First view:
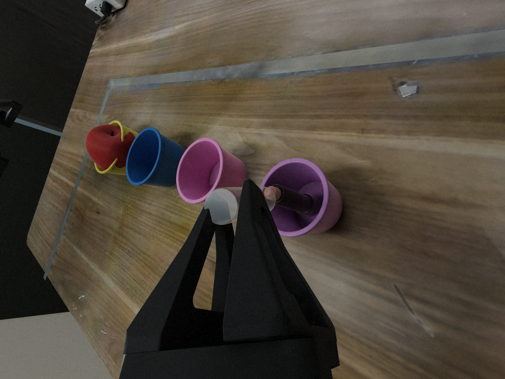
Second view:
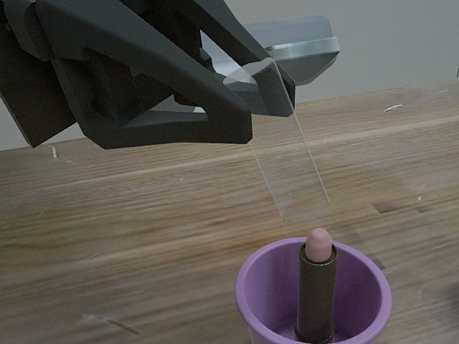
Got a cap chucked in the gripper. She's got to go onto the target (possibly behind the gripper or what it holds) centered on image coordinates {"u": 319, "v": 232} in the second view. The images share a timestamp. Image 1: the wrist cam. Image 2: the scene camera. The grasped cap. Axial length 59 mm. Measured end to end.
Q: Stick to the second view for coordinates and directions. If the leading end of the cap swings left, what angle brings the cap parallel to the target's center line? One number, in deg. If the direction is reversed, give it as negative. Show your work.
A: Leading end at (305,209)
50 mm back along its center line: (256,95)
If it were straight, that would be at (308,86)
The difference has a component of 51.8 px left
At about 2.98 px/mm, that's 51.8 / 2.98 = 17.4 mm
Its rear end leans asin(17.4 / 50) = 20° that way, so its leading end points right
Final answer: 20
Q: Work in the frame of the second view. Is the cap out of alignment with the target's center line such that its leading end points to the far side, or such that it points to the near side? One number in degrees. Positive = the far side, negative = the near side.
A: 0
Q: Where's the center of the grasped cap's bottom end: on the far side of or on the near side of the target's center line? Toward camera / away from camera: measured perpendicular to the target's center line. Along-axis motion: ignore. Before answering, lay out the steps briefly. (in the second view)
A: The second view: leading end at (305,209), target at (319,232)
The first view: leading end at (262,200), target at (267,191)
Let g be the gap along the axis, d the offset away from the second view's camera, and s the offset to the right in the second view
s ≈ -5.6 mm
In the second view it looks 8.5 mm out along the axis: 0.78 g + 0.63 d + 0.01 s = 8.5
In the first view it looks 7.1 mm across the axis (down is positive): 0.94 d - 0.35 s = 7.1
Solving: g = 6.6 mm, d = 5.5 mm
Final answer: Far side
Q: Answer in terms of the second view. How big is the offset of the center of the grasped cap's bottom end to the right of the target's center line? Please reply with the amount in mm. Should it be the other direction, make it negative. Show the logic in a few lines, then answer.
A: Leading end at (305,209), target at (319,232)
Gap along the axis ≈ 6.6 mm
Pushed straight on, it lands at (305,222)
Its miss has a component of 14.4 px left
Scale that way ≈ 2.59 px/mm
Offset = 14.4 / 2.59 = 5.6 mm
Final answer: -5.6
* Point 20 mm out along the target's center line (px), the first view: (250,185)
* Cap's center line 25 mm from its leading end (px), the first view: (248,202)
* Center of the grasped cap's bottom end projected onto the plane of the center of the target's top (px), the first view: (267,202)
